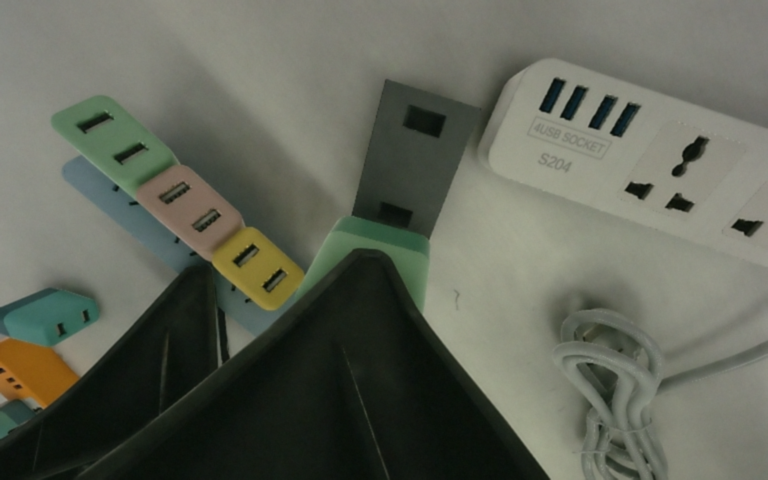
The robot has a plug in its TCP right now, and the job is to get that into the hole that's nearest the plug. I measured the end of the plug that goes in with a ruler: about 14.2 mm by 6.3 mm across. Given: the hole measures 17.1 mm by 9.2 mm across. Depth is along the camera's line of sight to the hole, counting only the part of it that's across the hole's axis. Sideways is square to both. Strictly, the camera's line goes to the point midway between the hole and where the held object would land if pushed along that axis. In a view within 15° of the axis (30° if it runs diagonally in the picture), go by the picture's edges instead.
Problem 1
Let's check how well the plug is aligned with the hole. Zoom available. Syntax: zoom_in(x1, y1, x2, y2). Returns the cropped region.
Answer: zoom_in(330, 200, 430, 300)
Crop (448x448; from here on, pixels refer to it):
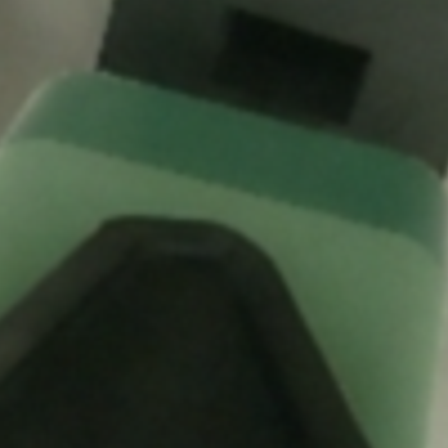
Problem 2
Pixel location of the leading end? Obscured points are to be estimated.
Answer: [256, 123]
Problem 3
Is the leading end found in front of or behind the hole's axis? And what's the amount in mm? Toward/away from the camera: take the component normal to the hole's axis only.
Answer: 6.5 mm behind
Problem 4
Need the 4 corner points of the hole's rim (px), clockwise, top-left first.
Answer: [225, 4], [373, 52], [347, 127], [203, 79]
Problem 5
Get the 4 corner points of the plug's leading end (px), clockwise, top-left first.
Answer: [199, 87], [324, 121], [313, 158], [191, 125]
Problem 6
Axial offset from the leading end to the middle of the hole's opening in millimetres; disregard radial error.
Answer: 3.1 mm
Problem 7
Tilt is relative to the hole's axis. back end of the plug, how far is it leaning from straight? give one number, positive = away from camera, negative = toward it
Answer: +14°
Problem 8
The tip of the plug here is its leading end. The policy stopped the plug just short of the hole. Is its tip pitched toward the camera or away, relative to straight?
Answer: Its tip is pitched toward the camera.
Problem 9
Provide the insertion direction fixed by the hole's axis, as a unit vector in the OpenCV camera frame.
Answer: [0.15, -0.37, 0.92]
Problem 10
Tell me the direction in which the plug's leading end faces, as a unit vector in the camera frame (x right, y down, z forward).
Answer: [0.19, -0.59, 0.79]
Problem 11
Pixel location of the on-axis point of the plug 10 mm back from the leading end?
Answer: [239, 176]
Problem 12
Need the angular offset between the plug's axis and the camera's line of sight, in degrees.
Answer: 35
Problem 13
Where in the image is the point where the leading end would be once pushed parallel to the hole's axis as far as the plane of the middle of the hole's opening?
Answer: [260, 114]
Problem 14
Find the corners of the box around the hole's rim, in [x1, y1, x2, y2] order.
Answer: [203, 4, 373, 127]
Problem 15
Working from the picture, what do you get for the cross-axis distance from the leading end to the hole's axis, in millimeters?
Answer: 6.5
